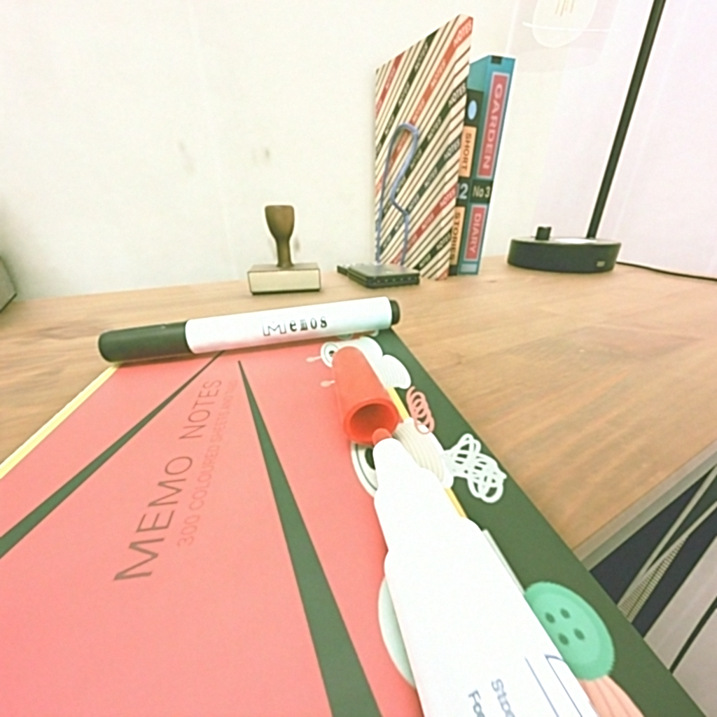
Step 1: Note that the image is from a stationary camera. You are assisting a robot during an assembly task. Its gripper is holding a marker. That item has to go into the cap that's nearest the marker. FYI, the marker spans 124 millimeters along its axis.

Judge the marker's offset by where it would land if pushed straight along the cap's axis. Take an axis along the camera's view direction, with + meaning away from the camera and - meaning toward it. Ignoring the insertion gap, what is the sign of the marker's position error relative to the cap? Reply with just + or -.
-

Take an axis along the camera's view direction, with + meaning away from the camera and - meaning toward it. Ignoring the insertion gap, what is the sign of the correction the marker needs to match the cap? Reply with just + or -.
+

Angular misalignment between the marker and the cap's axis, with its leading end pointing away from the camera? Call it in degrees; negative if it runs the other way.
+3

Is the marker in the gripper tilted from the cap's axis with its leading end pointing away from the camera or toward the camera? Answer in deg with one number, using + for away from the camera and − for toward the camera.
+3

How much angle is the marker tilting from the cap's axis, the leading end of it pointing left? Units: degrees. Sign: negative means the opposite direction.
+1

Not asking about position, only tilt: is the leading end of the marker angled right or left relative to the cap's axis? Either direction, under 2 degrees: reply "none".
none
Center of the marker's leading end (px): [379, 434]
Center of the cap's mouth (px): [372, 422]
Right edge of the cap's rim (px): [393, 413]
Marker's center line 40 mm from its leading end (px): [473, 643]
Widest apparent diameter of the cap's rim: 47 px
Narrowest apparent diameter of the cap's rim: 36 px
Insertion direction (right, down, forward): [-0.20, -0.45, 0.87]
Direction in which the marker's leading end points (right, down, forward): [-0.21, -0.39, 0.90]
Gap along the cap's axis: 9.0 mm
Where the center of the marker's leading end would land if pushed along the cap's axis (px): [370, 410]
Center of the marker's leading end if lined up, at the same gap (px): [381, 446]
